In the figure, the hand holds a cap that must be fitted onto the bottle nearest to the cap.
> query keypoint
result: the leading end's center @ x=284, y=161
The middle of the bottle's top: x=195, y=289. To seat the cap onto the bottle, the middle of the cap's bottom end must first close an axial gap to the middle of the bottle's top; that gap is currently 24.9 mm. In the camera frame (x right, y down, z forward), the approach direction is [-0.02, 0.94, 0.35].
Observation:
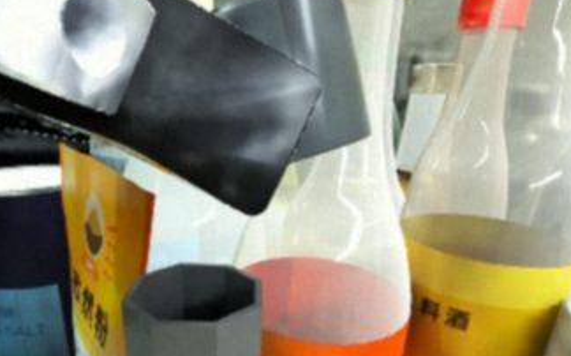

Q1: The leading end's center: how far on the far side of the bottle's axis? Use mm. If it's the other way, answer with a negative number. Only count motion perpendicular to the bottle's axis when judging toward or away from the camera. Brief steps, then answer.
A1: Leading end at x=284, y=161, bottle at x=195, y=289
Gap along the axis ≈ 24.9 mm
Pushed straight on, it lands at x=277, y=277
Its miss has a component of 13.2 px further from the camera
Scale that way ≈ 2.13 px/mm
Offset = 13.2 / 2.13 = 6.2 mm
Final answer: 6.2
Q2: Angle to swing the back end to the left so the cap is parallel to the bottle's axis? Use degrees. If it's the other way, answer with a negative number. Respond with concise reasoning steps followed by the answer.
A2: Leading end at x=284, y=161
20 mm back along its center line: x=256, y=53
If it were straight, that would be at x=290, y=45
The difference has a component of 32.7 px to the left
At about 5.58 px/mm, that's 32.7 / 5.58 = 5.9 mm
Its back end leans asin(5.9 / 20) = 17° that way, so its leading end points to the right
Final answer: -17
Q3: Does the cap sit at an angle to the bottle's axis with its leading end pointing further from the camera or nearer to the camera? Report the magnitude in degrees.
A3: Nearer, 8 deg
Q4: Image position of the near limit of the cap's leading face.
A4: x=291, y=163
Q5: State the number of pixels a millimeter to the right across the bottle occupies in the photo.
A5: 5.0
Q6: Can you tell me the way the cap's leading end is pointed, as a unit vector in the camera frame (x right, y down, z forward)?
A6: [0.27, 0.94, 0.22]
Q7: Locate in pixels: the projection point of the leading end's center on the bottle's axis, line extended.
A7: x=192, y=164
